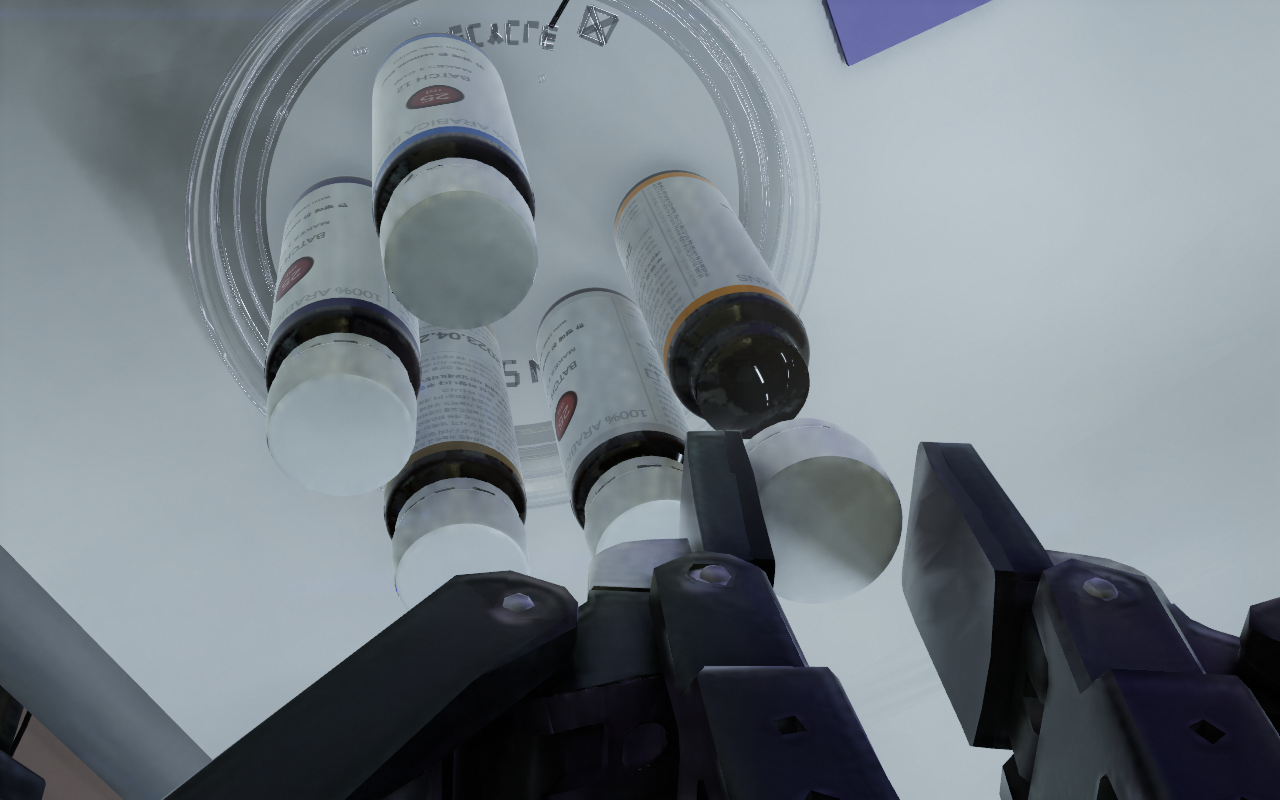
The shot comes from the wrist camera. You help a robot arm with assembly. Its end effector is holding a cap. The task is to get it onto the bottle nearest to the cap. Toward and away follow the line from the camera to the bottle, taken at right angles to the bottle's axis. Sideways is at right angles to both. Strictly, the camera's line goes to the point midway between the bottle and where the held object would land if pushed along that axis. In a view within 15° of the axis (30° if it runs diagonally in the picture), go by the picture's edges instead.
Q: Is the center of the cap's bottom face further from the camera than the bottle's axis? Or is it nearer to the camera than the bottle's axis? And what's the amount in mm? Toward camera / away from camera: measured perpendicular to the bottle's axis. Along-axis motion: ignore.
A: nearer, 4 mm

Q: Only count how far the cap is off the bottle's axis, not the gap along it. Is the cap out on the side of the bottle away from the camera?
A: No

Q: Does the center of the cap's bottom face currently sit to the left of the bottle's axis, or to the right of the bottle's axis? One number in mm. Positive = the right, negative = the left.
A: -1

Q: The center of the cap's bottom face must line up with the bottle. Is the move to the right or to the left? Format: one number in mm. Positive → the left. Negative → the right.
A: -1

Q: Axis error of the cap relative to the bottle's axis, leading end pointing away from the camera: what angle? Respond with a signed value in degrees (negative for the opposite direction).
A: 10
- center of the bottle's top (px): (754, 390)
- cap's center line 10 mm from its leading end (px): (816, 520)
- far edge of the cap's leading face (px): (828, 547)
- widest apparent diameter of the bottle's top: 116 px
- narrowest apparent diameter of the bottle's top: 95 px
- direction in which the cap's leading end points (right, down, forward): [-0.11, -0.35, 0.93]
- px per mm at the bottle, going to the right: 6.3

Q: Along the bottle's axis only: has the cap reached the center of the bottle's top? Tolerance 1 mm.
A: no
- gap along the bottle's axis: 32 mm
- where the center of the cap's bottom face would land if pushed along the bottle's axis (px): (741, 373)
